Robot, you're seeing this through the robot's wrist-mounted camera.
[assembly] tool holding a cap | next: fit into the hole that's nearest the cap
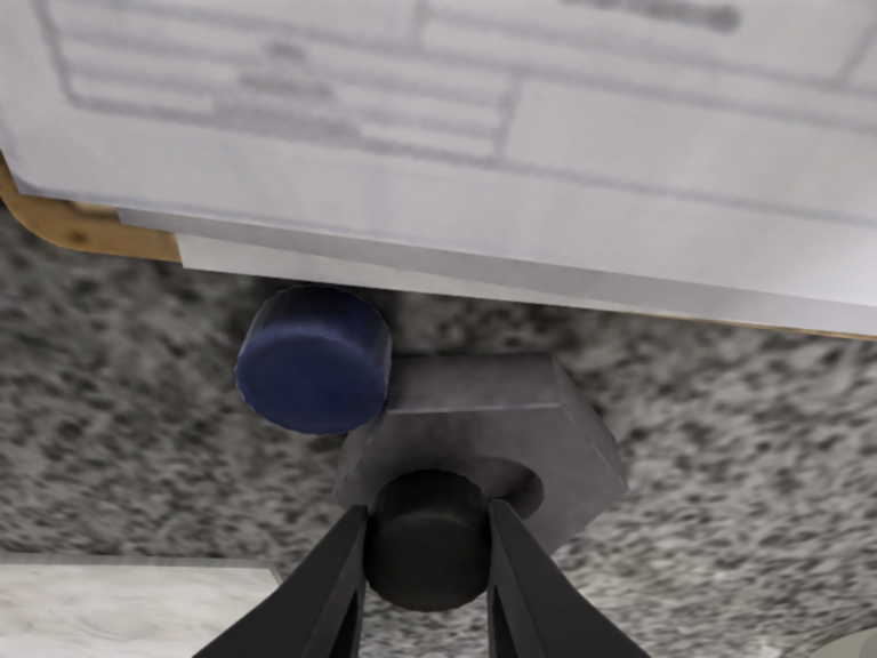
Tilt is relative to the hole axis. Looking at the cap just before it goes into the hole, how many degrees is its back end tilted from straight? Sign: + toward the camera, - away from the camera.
+16°

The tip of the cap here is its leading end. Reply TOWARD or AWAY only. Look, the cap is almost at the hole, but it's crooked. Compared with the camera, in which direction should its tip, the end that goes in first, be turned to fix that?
TOWARD

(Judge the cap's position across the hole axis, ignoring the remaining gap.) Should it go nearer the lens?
Yes

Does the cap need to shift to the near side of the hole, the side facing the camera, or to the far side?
near

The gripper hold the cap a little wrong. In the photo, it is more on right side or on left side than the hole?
Left side

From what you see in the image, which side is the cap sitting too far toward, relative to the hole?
The left

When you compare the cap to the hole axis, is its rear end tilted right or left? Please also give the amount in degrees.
1 deg right

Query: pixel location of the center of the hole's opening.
[478, 496]

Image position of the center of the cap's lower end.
[430, 515]

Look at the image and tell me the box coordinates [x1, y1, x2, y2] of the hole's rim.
[412, 455, 544, 531]

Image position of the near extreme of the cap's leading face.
[428, 464]

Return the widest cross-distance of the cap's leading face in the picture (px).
124

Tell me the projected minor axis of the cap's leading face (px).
95

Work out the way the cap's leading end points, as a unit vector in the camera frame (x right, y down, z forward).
[0.01, -0.41, 0.91]

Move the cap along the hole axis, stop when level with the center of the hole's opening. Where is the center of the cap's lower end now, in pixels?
[430, 500]
